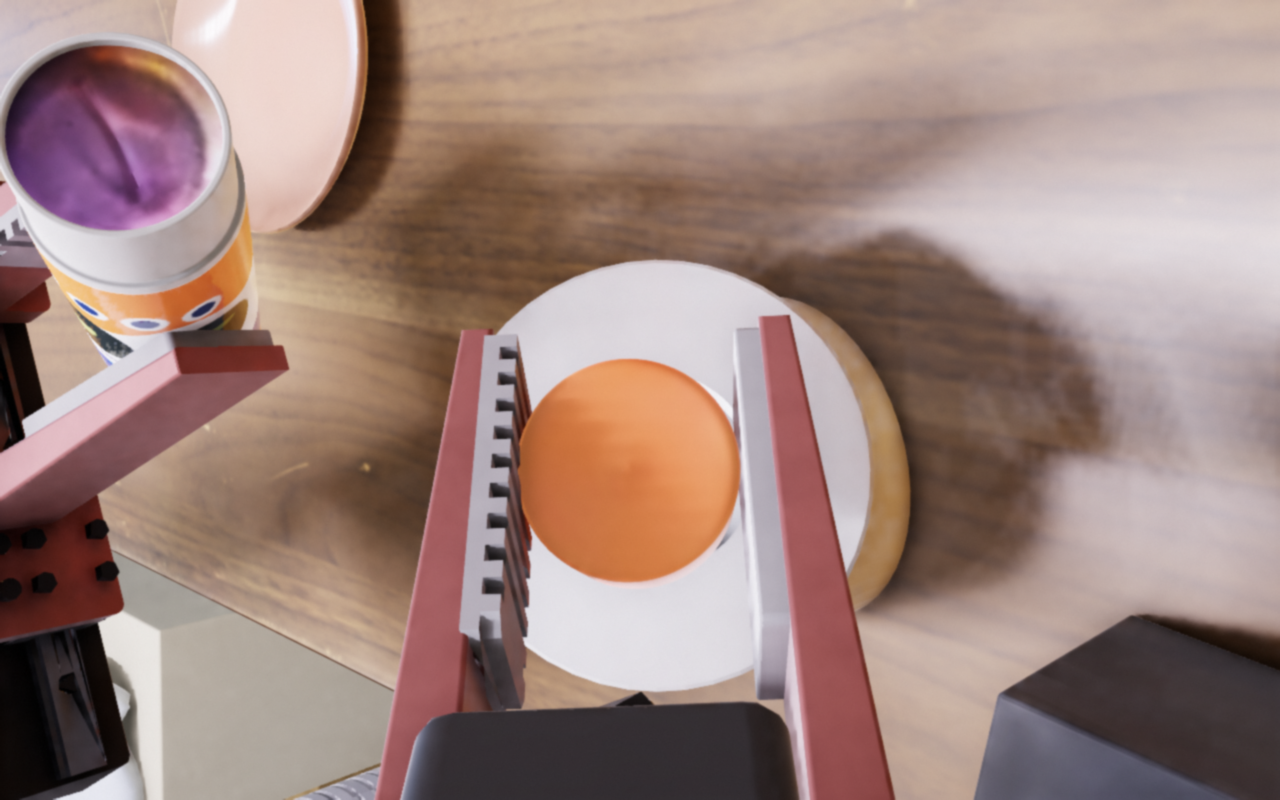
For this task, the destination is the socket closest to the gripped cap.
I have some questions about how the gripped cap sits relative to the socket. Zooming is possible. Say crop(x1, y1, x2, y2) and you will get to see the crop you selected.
crop(420, 350, 870, 800)
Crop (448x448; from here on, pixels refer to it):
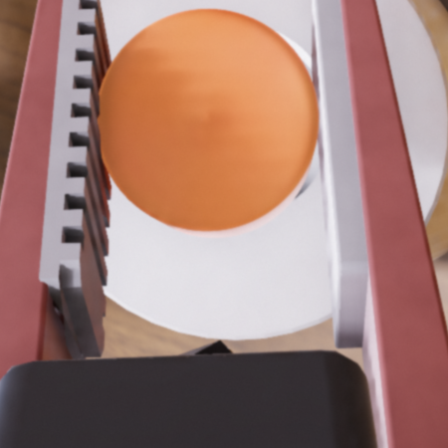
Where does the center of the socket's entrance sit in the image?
[234, 119]
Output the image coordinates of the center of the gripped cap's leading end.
[215, 137]
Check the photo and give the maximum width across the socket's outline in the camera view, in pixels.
198 px
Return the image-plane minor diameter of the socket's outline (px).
195 px
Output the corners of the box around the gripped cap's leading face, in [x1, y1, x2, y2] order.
[116, 40, 314, 237]
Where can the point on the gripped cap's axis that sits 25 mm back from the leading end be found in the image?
[206, 116]
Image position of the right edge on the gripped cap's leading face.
[314, 137]
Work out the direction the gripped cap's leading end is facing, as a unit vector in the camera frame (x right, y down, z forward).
[0.04, 0.17, 0.98]
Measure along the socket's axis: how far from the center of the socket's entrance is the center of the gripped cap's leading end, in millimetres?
Hard to tell from nearly end-on: probably 13 to 34 mm. A look from the side would help.
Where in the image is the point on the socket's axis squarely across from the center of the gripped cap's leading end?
[223, 105]
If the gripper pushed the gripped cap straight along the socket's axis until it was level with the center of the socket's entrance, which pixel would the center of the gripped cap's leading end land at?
[227, 148]
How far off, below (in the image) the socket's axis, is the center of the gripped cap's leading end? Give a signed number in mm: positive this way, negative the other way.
4.5
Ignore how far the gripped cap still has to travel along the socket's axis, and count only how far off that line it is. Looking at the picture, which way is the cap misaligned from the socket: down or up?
Down
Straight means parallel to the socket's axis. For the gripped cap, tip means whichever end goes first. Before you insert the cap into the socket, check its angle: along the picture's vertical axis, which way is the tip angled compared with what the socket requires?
Down
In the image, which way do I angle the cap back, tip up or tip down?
Tip up
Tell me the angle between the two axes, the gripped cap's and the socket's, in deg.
3 degrees
